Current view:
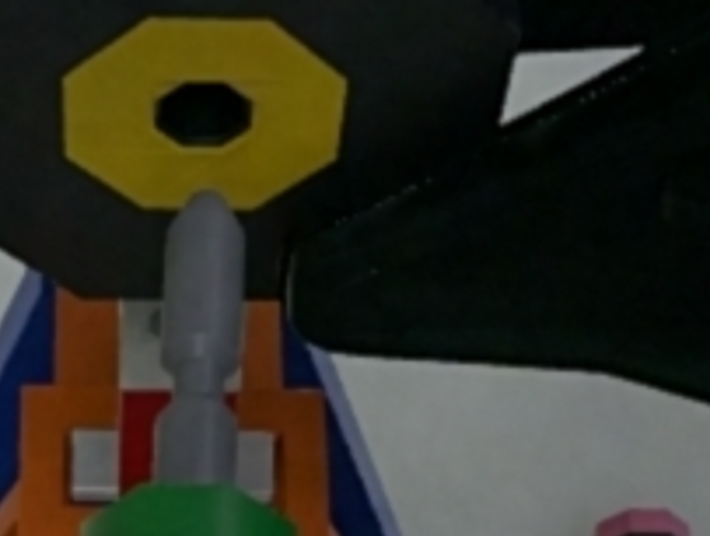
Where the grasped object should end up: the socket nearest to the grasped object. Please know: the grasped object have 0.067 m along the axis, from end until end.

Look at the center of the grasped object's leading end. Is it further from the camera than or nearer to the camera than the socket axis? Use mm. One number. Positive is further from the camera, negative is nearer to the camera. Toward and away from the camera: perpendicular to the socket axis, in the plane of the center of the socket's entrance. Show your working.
Leading end at [207, 200], socket at [203, 117]
Gap along the axis ≈ 8.7 mm
Pushed straight in, it lands at [203, 113]
Its miss has a component of 4.7 px nearer to the camera
Scale that way ≈ 8.56 px/mm
Offset = 4.7 / 8.56 = 0.5 mm
So: -0.5

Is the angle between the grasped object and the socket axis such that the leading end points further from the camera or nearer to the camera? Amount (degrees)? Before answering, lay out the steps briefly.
If it were straight, the grasped object would be seen about 51° from end-on
It's seen about 45° from end-on
Its back end leans 51 - 45 = 6° nearer to the camera, so its leading end points further from the camera
So: Further, 6°

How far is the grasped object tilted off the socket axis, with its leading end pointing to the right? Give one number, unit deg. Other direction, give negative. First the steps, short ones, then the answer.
Leading end at [207, 200]
30 mm back along its center line: [193, 509]
If it were straight, that would be at [221, 532]
The difference has a component of 27.1 px to the left
At about 14.0 px/mm, that's 27.1 / 14.0 = 1.9 mm
Its back end leans asin(1.9 / 30) = 4° that way, so its leading end points to the right
So: 4
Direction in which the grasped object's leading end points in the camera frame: [0.03, -0.85, 0.53]
